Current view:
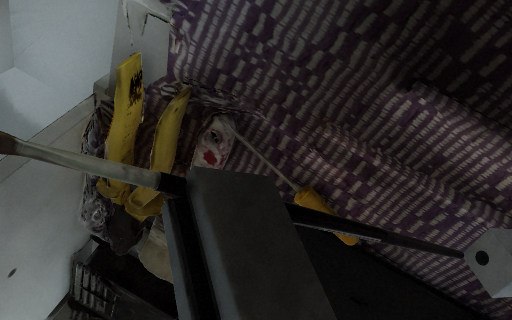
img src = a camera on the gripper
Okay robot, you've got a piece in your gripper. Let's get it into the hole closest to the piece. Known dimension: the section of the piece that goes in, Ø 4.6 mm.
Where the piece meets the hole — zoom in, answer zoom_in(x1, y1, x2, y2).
zoom_in(400, 190, 510, 300)
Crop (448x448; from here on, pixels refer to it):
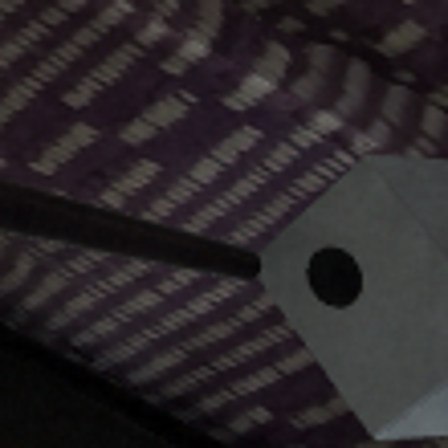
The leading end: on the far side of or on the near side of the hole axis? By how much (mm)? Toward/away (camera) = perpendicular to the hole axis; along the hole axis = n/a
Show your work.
Leading end at (251, 266), hole at (334, 277)
Gap along the axis ≈ 4.4 mm
Pushed straight in, it lands at (281, 266)
Its miss has a component of 52.1 px to the far side
Scale that way ≈ 8.82 px/mm
Offset = 52.1 / 8.82 = 5.9 mm
Answer: 5.9 mm to the far side
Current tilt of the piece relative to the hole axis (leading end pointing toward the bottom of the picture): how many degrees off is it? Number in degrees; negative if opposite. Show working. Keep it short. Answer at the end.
Leading end at (251, 266)
30 mm back along its center line: (79, 224)
If it were straight, that would be at (34, 263)
The difference has a component of 39.2 px toward the top of the picture
At about 10.81 px/mm, that's 39.2 / 10.81 = 3.6 mm
Its tail end leans asin(3.6 / 30) = 7° that way, so its leading end points toward the bottom of the picture
Answer: 7
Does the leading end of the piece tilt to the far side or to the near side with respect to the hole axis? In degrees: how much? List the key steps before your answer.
Leading end at (251, 266)
30 mm back along its center line: (79, 224)
If it were straight, that would be at (34, 263)
The difference has a component of 42.8 px to the near side
At about 8.1 px/mm, that's 42.8 / 8.1 = 5.3 mm
Its tail end leans asin(5.3 / 30) = 10° that way, so its leading end points to the far side
Answer: 10° to the far side
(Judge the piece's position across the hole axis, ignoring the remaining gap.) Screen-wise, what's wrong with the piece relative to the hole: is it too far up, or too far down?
It's too far up on the screen.
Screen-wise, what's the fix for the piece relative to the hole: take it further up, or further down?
Take it further down on the screen.
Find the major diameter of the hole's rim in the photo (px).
59
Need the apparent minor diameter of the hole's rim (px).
49
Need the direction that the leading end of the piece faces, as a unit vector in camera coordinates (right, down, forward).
[0.81, 0.26, 0.52]
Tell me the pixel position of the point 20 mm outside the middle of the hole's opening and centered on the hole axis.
(193, 275)
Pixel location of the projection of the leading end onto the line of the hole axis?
(304, 276)
